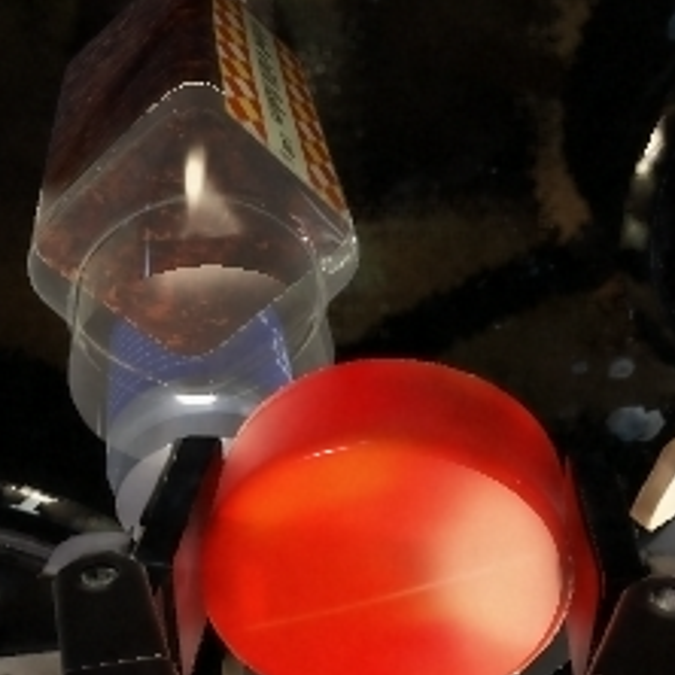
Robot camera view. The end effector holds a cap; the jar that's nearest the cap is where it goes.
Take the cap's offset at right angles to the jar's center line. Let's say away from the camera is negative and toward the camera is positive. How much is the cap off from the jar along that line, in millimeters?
-3 mm
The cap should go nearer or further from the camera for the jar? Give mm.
Nearer, 3 mm.
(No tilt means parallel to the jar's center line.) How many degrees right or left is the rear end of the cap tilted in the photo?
13° left.
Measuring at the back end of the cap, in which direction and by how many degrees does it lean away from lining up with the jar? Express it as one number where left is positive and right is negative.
+13°
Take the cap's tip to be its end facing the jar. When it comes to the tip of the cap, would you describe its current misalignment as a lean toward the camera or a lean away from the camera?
Away
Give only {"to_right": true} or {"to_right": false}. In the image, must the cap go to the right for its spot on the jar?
{"to_right": false}
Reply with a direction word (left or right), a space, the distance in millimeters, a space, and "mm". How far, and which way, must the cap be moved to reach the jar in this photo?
left 28 mm
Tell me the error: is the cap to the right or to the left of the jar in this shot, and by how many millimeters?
To the right, 28 millimeters
